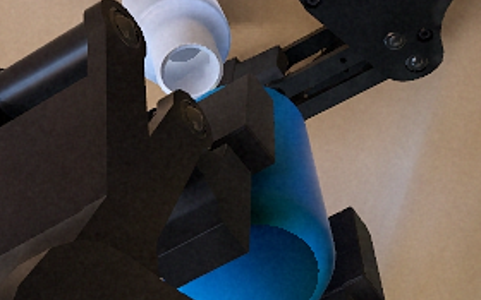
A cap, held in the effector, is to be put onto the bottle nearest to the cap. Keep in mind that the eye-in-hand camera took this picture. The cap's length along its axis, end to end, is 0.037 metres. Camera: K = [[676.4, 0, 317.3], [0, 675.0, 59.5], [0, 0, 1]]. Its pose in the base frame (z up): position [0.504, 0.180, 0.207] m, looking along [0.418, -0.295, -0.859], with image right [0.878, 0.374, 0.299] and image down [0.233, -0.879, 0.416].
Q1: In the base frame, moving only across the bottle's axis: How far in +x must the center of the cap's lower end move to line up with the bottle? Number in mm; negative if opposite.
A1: -4
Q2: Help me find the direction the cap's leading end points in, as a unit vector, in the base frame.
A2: [0.16, 0.06, -0.99]
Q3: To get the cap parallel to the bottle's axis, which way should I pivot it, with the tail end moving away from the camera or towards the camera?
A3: away
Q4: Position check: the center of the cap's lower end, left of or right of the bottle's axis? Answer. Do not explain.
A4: right
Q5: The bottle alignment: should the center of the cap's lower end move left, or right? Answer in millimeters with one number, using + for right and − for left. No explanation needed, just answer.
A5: -5
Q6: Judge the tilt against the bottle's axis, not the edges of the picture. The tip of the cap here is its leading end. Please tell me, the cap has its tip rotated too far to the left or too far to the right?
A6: Too far to the right.
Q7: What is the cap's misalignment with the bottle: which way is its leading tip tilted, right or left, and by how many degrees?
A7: Right, 9 degrees
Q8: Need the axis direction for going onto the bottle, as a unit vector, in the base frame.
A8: [0.00, 0.00, -1.00]
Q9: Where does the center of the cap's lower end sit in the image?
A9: [241, 142]
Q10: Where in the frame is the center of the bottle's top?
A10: [190, 70]
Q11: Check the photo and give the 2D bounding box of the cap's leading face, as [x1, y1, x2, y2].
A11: [173, 83, 307, 196]
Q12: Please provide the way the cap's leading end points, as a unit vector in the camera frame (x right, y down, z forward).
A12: [-0.14, -0.42, 0.90]
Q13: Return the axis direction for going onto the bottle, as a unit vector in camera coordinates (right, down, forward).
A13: [-0.30, -0.42, 0.86]
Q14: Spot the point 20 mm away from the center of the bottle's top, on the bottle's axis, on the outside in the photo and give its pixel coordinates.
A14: [202, 110]
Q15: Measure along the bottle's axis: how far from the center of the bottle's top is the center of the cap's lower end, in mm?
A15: 36 mm
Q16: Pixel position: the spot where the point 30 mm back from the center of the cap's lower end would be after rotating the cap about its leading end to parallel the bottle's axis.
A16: [280, 241]
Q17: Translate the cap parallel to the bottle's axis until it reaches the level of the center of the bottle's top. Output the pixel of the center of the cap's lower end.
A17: [211, 65]
